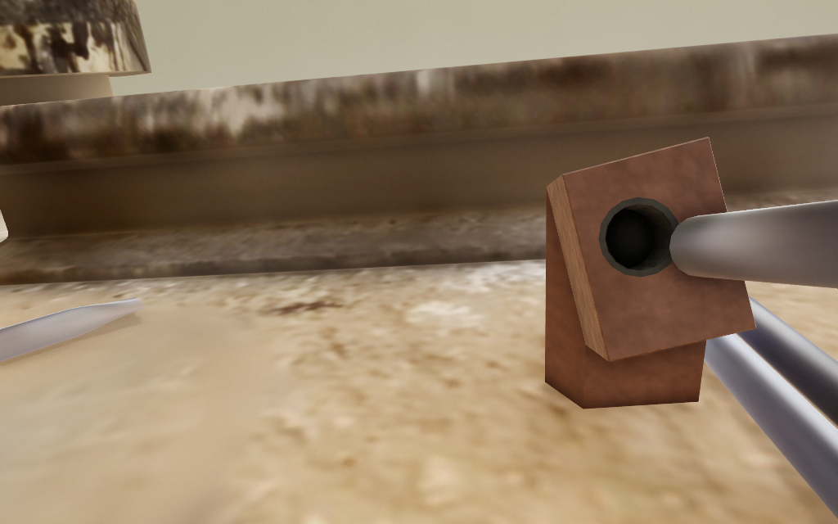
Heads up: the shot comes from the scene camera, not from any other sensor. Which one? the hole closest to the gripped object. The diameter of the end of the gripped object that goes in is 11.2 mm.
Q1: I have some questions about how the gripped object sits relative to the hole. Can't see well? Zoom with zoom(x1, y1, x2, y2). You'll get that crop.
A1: zoom(508, 150, 838, 480)
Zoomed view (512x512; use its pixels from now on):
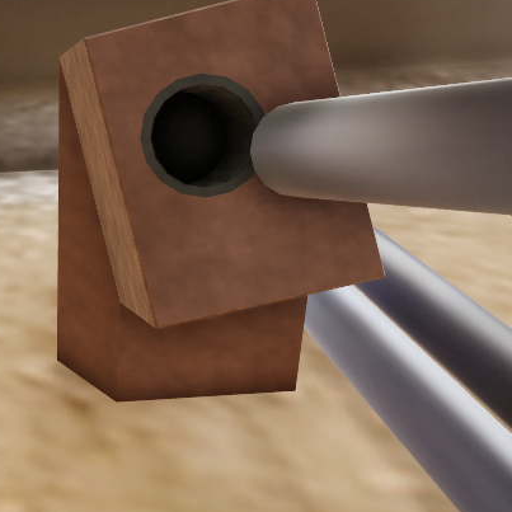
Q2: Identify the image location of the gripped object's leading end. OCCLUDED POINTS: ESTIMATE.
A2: (295, 149)
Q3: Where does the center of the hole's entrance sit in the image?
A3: (203, 135)
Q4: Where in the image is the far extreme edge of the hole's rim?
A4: (257, 132)
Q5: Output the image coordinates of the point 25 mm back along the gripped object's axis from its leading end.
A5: (467, 147)
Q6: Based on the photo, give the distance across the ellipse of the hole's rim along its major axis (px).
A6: 107 px
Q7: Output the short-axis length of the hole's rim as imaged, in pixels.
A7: 102 px
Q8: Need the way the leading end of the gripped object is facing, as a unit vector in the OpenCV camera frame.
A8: [-0.05, -0.02, 1.00]
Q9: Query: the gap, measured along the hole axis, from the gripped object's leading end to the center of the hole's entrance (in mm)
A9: 8.4 mm
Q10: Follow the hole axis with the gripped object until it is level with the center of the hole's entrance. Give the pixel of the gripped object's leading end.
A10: (266, 150)
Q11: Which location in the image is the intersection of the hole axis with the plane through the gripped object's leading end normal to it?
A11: (228, 133)
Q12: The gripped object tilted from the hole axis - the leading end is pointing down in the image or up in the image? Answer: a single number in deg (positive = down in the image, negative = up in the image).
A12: -0.8
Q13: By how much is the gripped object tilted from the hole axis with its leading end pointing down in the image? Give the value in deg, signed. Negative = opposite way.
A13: -0.8
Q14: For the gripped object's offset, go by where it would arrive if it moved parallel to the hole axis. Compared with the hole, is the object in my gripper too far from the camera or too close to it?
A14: It's too far from the camera.
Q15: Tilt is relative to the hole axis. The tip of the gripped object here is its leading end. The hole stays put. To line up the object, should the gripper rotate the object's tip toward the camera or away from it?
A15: Rotate the tip 7.7° away from the camera.
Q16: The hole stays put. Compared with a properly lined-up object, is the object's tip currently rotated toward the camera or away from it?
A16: The tip is rotated 7.7° toward the camera.
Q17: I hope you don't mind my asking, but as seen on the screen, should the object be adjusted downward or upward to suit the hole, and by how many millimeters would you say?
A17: Upward, 2.5 mm
